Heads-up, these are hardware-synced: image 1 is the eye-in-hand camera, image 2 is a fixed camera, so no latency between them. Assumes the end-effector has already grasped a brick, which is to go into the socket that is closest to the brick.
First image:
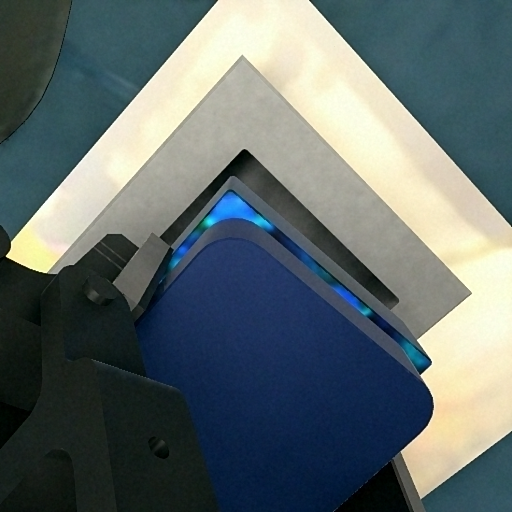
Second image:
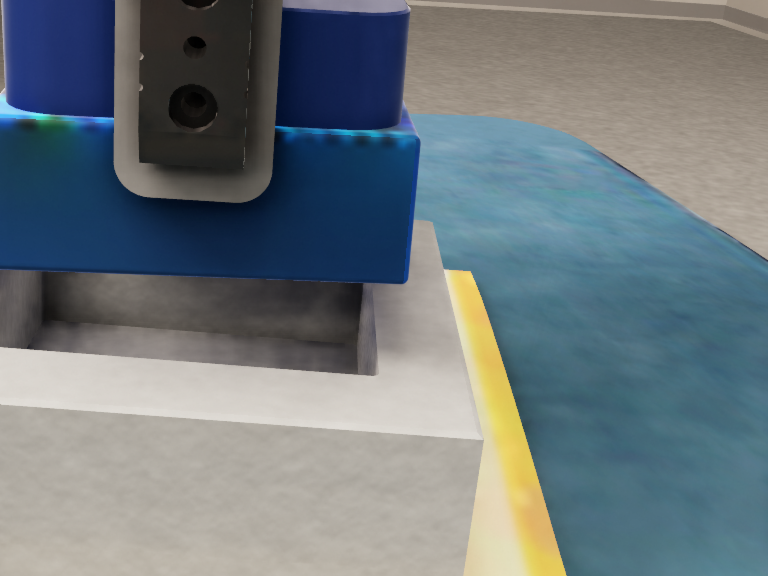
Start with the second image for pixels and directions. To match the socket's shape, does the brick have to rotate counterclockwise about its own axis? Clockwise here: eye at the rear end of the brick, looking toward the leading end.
no
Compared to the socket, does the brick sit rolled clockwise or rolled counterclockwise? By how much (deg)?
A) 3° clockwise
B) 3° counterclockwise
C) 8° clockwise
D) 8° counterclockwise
B
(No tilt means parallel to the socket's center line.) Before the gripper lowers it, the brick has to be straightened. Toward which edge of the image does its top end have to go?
Right
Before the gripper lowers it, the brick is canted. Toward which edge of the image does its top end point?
Left
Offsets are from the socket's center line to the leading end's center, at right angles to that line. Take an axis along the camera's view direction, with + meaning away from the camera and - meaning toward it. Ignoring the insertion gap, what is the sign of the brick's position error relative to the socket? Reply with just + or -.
+
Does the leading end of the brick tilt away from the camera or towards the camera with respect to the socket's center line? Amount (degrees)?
away, 1°
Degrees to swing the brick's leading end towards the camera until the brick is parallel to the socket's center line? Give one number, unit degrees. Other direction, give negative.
+1
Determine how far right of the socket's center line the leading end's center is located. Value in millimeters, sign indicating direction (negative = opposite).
+3.1
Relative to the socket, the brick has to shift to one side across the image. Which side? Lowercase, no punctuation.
left
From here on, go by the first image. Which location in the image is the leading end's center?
(245, 333)
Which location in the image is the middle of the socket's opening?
(247, 303)
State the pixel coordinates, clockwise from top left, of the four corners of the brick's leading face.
(232, 173), (404, 322), (256, 466), (86, 344)
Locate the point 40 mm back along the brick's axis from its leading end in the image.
(245, 418)
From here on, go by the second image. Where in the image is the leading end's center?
(210, 211)
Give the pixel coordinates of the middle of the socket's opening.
(188, 281)
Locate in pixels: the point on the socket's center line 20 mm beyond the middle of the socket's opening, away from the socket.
(193, 172)
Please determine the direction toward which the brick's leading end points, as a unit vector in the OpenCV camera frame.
[-0.08, 0.92, 0.38]
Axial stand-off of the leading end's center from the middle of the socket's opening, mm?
12.6 mm
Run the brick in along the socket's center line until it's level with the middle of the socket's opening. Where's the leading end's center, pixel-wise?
(206, 277)
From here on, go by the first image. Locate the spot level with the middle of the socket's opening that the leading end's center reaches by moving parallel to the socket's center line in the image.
(246, 314)
